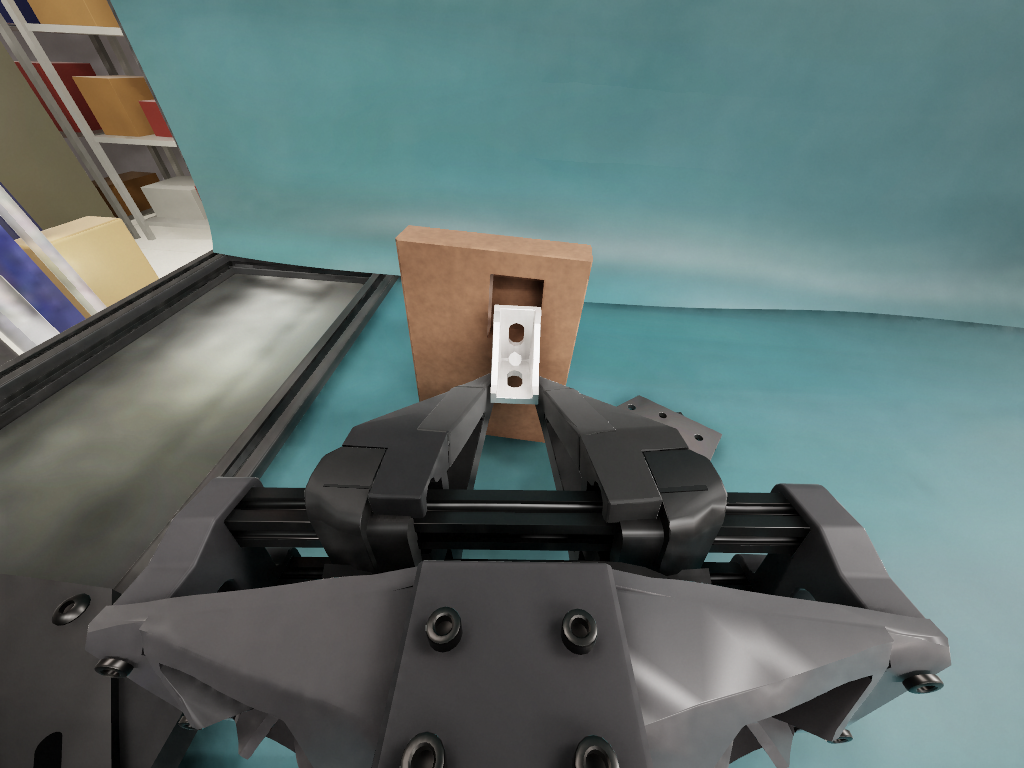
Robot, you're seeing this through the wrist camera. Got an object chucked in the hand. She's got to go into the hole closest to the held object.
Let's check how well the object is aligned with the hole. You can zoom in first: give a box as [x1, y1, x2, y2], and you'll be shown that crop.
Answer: [430, 240, 590, 400]
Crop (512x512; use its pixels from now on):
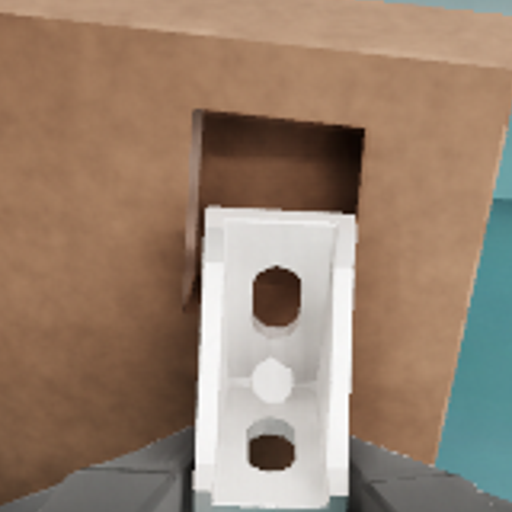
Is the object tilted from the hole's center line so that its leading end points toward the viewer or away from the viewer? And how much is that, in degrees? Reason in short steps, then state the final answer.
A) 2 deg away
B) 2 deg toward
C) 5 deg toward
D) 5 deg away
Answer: Leading end at (275, 304)
20 mm back along its center line: (274, 394)
If it were straight, that would be at (256, 397)
The difference has a component of 5.4 px toward the viewer
At about 6.57 px/mm, that's 5.4 / 6.57 = 0.8 mm
Its rear end leans asin(0.8 / 20) = 2° that way, so its leading end points away from the viewer
Answer: A
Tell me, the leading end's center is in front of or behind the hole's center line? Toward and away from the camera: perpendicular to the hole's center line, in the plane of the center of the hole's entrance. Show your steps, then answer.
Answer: Leading end at (275, 304), hole at (270, 227)
Gap along the axis ≈ 6.6 mm
Pushed straight in, it lands at (280, 277)
Its miss has a component of 46.9 px away from the viewer
Scale that way ≈ 6.43 px/mm
Offset = 46.9 / 6.43 = 7.3 mm
Answer: Behind
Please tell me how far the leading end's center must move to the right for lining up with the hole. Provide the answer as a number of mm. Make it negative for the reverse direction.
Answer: -2.8
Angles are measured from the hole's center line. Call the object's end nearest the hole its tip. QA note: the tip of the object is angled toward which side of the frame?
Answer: Left
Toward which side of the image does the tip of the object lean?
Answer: Left
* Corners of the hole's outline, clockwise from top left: (187, 107), (370, 128), (343, 333), (182, 313)
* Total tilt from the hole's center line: 6 deg
